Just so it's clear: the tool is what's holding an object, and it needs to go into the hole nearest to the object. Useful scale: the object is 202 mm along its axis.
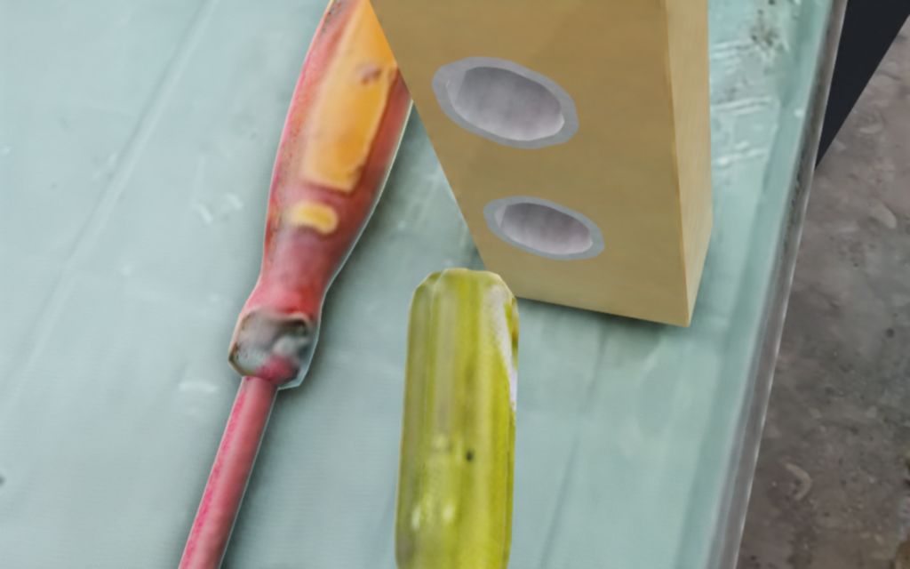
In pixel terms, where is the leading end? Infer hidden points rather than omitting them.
(465,279)

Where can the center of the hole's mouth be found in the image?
(504,105)

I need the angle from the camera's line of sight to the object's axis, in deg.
73°

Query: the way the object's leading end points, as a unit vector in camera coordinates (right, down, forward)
[0.04, -0.96, 0.28]

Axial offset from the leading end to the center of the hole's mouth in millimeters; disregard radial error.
31 mm

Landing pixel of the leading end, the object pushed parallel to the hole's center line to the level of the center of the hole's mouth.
(512,134)

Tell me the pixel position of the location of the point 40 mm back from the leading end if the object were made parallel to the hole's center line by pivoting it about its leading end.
(393,498)

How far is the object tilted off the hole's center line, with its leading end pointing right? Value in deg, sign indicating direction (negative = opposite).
-15

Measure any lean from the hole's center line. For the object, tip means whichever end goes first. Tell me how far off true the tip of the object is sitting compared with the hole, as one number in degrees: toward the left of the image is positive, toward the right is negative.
15°

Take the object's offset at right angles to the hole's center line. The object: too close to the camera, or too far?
Too far

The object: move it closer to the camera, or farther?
Closer

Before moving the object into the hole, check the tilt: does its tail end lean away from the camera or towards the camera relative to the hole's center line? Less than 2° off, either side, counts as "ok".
away

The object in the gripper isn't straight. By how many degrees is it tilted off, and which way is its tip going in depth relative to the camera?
5°, tip toward the camera
